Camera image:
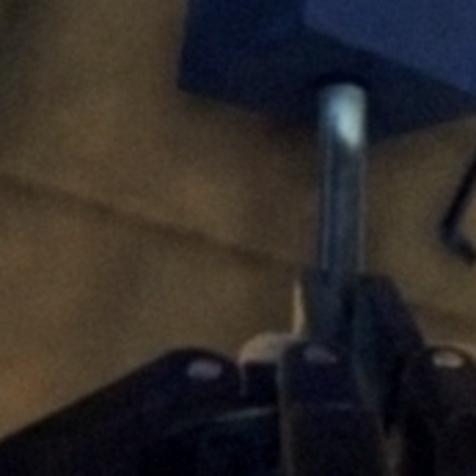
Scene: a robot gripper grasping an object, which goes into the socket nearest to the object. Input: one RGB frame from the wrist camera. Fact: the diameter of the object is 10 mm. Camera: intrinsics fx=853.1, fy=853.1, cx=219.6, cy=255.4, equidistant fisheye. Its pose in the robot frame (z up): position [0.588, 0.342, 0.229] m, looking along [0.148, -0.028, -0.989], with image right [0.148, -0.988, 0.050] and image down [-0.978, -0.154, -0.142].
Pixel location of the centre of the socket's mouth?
(343, 84)

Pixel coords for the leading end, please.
(342, 91)

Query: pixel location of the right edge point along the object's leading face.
(364, 92)

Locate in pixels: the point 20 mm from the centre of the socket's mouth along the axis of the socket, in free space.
(336, 171)

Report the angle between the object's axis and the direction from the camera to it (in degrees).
70°

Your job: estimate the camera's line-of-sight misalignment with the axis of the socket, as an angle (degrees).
69°

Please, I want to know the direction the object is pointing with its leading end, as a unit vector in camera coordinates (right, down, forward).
[0.05, -0.99, 0.16]

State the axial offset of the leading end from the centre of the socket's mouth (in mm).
1 mm

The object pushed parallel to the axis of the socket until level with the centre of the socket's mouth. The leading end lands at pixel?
(342, 87)

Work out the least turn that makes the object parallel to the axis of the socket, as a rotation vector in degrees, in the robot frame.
[0, -1, -3]

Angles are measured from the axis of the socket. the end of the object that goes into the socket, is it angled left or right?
left

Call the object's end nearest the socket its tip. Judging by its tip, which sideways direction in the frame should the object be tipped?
Right
